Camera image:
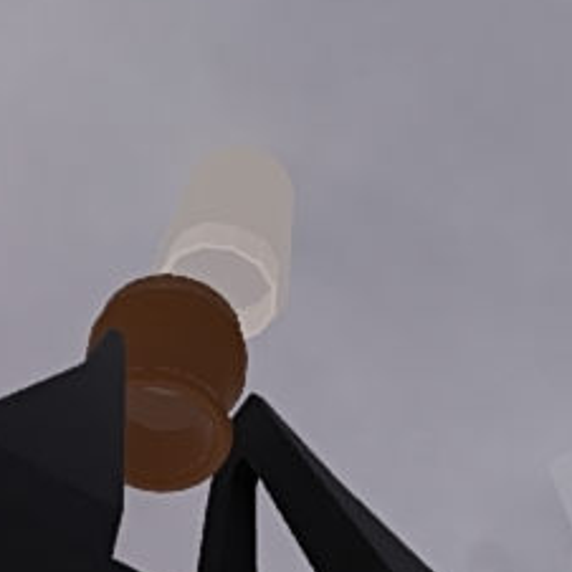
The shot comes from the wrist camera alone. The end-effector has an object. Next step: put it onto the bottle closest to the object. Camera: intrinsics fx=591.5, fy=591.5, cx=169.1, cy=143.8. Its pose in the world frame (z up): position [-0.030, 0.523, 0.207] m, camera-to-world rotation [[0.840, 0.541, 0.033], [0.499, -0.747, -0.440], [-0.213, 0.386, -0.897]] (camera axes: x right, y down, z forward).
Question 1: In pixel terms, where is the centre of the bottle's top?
(216, 294)
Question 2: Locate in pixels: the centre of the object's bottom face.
(169, 336)
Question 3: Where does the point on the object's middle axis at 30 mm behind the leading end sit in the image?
(156, 423)
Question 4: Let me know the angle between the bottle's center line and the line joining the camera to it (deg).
38°
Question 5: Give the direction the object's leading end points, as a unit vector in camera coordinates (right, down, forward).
[0.10, -0.33, 0.94]
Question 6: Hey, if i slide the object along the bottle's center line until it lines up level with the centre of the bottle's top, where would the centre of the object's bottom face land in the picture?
(183, 295)
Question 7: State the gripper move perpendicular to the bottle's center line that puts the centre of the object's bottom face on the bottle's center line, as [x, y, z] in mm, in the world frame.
[7.6, 6.6, 0.0]
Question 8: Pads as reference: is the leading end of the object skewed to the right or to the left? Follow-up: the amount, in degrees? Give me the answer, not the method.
Left, 1°
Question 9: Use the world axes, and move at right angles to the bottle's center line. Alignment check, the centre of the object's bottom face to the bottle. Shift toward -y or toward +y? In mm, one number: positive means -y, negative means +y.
-6.6
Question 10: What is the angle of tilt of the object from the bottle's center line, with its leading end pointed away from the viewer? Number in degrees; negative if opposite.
5
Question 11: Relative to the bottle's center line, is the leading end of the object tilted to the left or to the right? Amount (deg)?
Left, 6°
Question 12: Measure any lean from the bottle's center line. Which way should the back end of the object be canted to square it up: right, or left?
It should be canted left.
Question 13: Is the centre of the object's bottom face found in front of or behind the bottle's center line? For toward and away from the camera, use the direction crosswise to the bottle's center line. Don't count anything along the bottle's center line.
Behind
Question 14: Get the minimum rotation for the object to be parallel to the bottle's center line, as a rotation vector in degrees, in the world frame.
[7, -4, 0]
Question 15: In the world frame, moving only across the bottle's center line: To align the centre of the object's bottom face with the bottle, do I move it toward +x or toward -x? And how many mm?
+x, 7.6 mm
